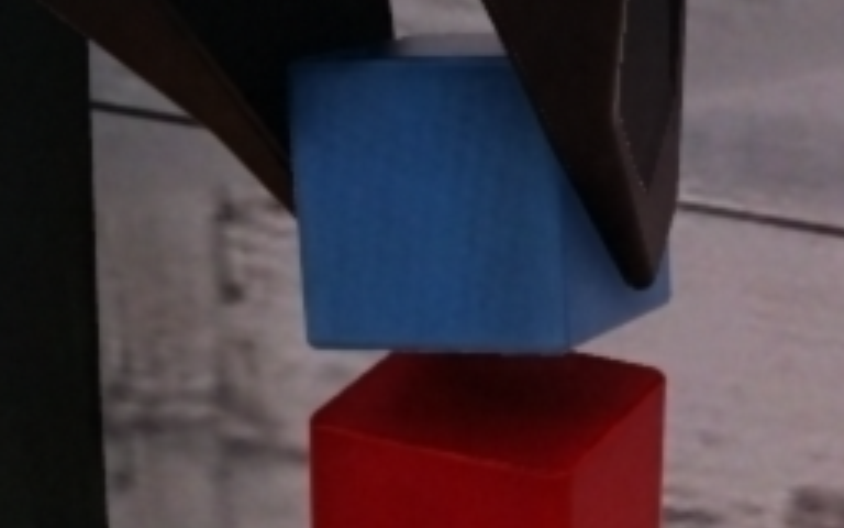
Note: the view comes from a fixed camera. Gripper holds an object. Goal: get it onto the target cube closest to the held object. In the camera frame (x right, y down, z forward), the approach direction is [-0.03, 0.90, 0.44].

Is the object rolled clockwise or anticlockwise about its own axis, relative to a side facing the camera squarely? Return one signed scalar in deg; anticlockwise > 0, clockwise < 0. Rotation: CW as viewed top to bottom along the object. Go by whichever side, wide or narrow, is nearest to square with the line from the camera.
-25
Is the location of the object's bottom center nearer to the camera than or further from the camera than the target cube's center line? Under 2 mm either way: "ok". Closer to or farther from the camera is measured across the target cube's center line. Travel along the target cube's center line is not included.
ok
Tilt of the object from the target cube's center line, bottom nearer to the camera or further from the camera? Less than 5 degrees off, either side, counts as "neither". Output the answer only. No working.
Nearer
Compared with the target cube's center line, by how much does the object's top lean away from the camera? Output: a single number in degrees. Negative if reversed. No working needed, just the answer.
14
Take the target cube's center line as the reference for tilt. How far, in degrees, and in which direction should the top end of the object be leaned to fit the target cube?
4° to the right
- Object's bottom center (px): (493, 327)
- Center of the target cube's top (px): (491, 393)
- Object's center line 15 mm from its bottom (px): (484, 182)
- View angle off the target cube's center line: 65 degrees
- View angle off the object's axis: 80 degrees
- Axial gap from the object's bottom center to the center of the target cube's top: 7.4 mm
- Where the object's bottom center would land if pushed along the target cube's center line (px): (493, 393)
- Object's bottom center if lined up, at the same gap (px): (492, 328)
